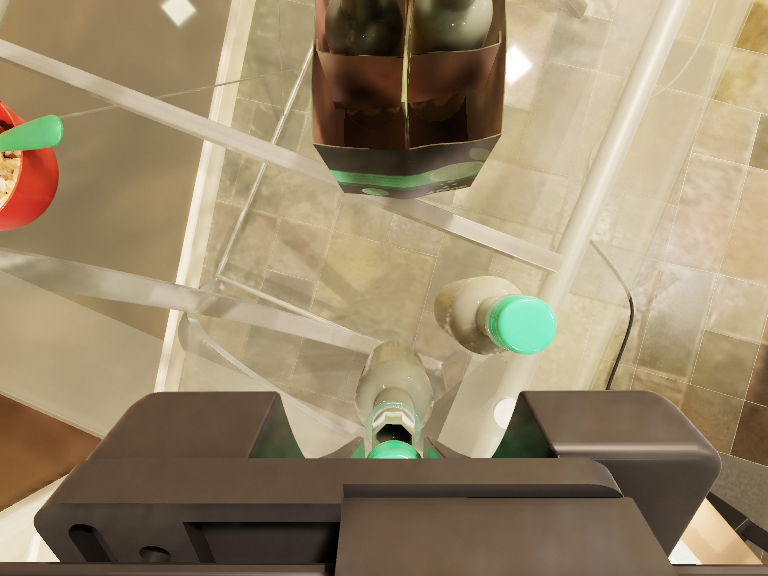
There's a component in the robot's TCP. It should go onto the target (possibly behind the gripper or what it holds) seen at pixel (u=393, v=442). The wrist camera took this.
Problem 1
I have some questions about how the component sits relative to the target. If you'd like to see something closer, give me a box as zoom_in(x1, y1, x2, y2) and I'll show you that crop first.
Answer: zoom_in(310, 370, 460, 520)
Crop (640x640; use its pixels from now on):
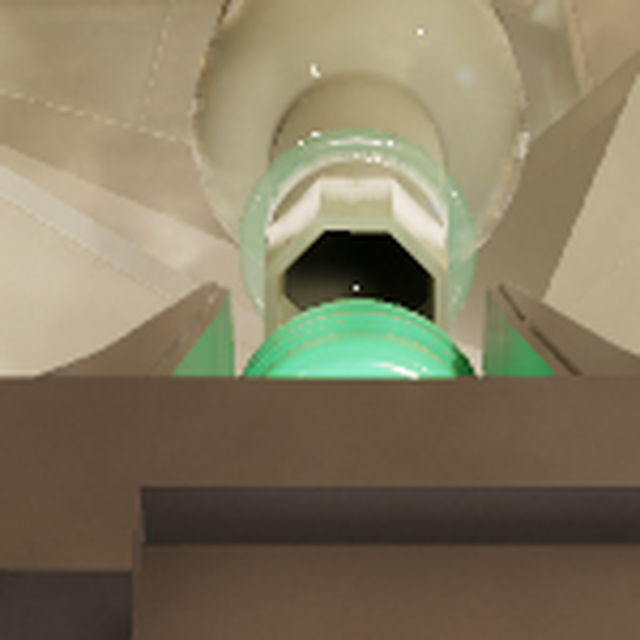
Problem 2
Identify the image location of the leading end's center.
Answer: (359, 441)
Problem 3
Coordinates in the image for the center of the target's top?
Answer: (355, 309)
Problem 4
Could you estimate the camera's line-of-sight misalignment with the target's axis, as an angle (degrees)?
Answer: 22
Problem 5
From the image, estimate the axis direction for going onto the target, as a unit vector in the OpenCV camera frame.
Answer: [0.03, 0.01, 1.00]
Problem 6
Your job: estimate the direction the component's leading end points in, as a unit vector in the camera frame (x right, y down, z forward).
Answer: [0.01, 0.18, 0.98]
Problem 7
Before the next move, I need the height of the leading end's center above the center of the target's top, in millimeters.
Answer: 10.9
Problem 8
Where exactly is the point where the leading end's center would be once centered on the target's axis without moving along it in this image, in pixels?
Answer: (354, 355)
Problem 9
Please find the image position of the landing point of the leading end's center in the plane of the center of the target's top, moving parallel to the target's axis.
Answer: (359, 389)
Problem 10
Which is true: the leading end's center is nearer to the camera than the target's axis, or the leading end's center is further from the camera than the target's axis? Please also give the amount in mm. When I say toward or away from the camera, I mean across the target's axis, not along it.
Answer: 8.2 mm further
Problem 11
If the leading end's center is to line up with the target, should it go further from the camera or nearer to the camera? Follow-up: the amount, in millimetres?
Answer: 8.2 mm nearer
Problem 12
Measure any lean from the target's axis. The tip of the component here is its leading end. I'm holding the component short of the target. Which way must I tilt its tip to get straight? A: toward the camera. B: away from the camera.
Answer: A
